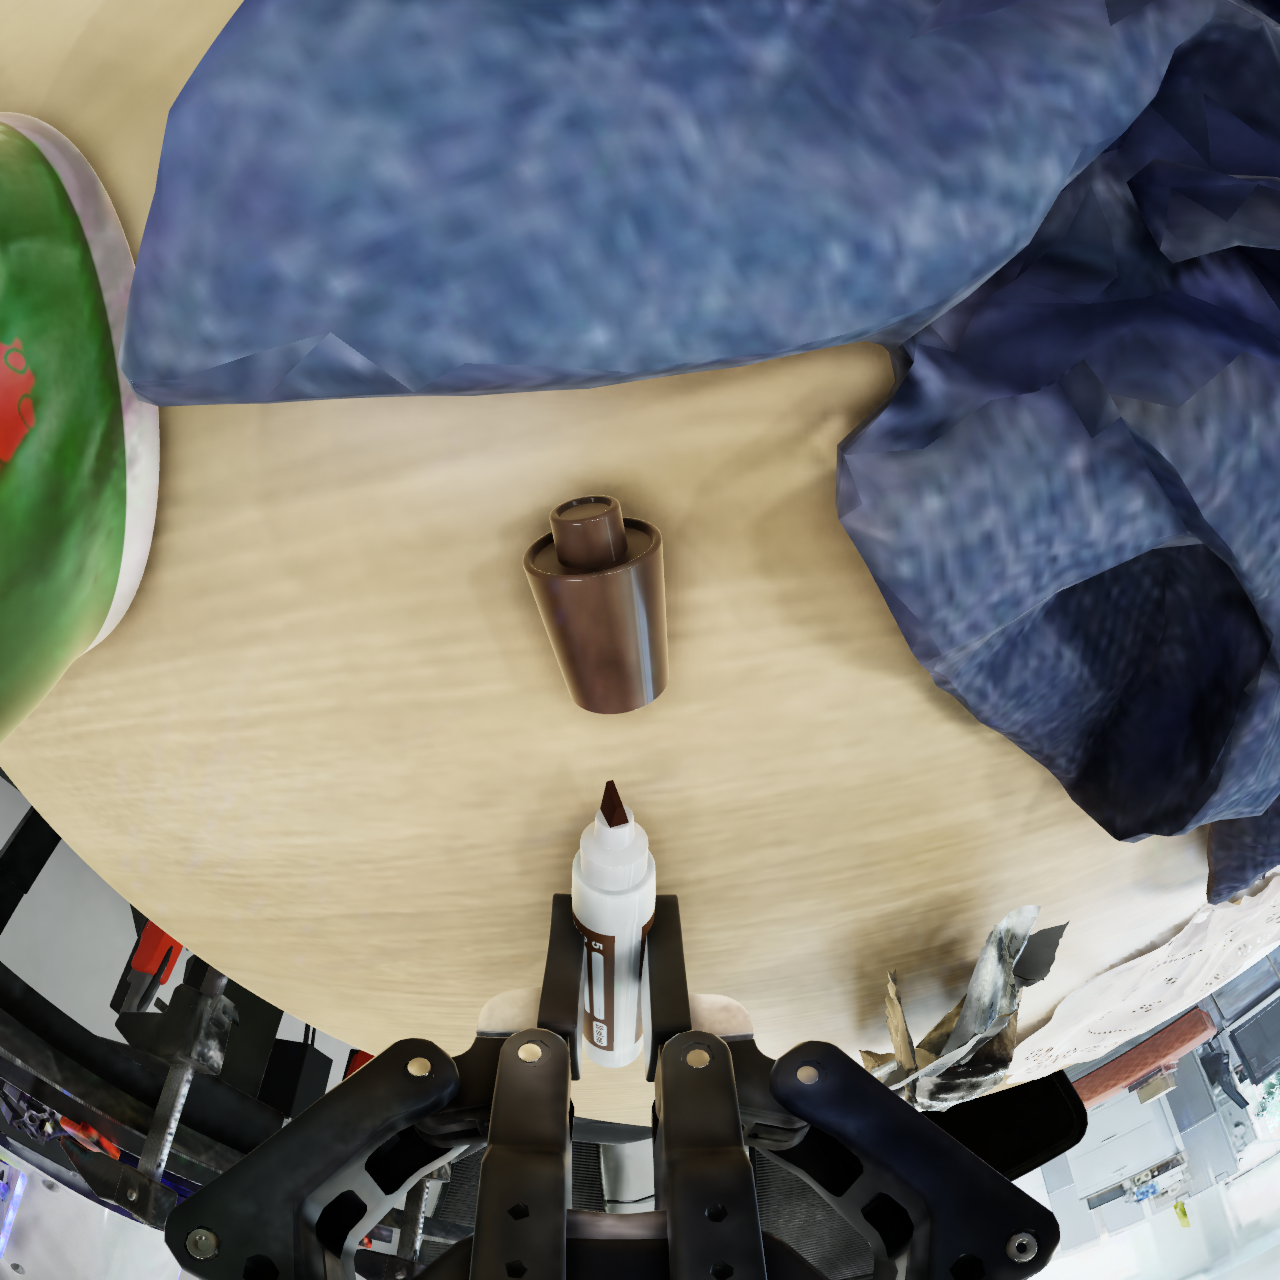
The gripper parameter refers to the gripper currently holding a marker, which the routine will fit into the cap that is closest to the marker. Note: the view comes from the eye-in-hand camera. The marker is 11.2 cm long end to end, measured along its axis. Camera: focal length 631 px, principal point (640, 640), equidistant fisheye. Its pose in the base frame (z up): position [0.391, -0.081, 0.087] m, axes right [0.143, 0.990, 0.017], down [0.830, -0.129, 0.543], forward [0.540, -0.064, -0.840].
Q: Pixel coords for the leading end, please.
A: (613, 787)
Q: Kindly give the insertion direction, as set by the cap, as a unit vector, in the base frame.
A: [-1.00, 0.00, 0.00]
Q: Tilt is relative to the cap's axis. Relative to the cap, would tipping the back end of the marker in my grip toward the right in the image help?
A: Yes
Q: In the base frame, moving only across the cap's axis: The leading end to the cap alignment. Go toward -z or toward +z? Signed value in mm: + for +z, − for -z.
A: -3.2
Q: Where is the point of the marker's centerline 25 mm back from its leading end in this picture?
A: (612, 876)
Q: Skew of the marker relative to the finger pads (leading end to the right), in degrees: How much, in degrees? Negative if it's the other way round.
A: -1
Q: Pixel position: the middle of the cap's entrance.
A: (619, 682)
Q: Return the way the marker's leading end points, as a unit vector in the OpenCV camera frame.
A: [0.04, -0.85, -0.53]
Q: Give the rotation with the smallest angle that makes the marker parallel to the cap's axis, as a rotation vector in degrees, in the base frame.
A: [0, 1, 10]
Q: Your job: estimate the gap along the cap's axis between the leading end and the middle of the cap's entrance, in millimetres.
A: 19.5
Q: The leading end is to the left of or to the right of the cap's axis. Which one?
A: Left
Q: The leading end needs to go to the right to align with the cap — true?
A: Yes
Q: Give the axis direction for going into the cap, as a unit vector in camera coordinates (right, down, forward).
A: [-0.14, -0.83, -0.54]
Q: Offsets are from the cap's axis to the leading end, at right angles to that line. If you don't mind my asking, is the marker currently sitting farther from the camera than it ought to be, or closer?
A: closer
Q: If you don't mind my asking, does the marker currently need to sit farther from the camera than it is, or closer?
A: farther
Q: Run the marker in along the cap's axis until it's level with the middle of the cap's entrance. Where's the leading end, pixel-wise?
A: (591, 698)
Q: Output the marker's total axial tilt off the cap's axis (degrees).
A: 10
